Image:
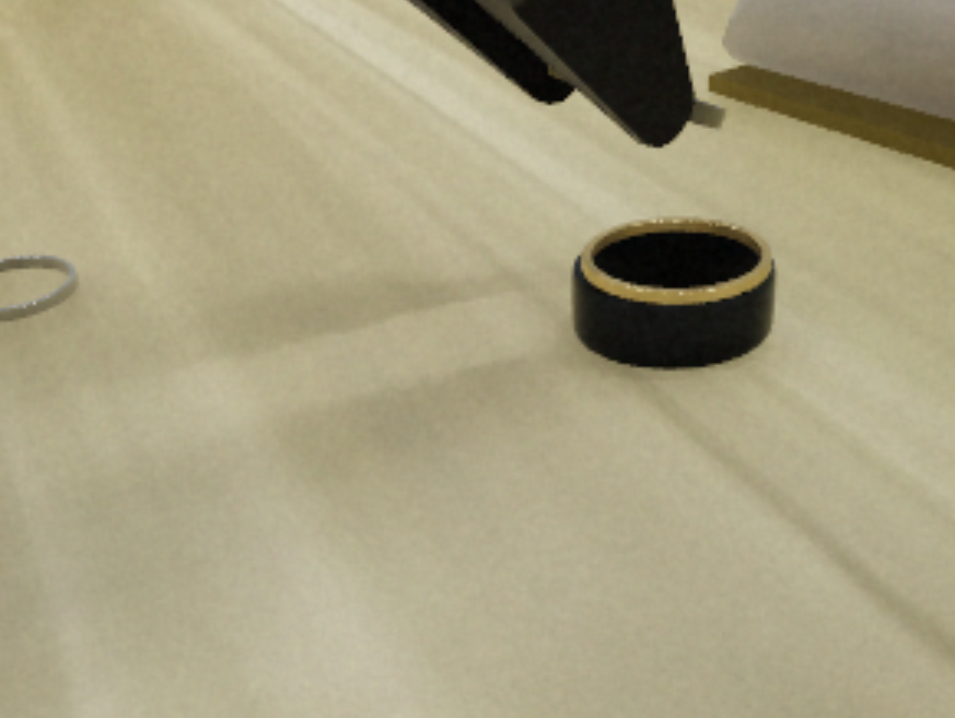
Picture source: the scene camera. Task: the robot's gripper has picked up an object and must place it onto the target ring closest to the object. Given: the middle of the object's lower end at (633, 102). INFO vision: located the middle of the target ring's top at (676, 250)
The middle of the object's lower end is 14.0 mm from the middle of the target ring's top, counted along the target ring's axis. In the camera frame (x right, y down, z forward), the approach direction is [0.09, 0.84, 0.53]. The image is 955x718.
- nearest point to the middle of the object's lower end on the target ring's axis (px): (678, 131)
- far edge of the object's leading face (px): (626, 97)
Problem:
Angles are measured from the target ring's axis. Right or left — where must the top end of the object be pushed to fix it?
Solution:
It must be pushed to the left.
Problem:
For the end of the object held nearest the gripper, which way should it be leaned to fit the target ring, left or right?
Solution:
left
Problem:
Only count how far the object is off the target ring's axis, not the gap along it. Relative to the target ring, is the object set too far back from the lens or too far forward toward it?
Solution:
Too far back from the lens, 10.7 mm.
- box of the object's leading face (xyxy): [547, 74, 720, 130]
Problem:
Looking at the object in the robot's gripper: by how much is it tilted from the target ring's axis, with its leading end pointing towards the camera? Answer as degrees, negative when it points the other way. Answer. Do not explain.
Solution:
16
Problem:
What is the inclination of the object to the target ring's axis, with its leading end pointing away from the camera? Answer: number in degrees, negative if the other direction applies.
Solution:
-16
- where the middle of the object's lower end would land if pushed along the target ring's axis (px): (633, 216)
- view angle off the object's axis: 88 degrees
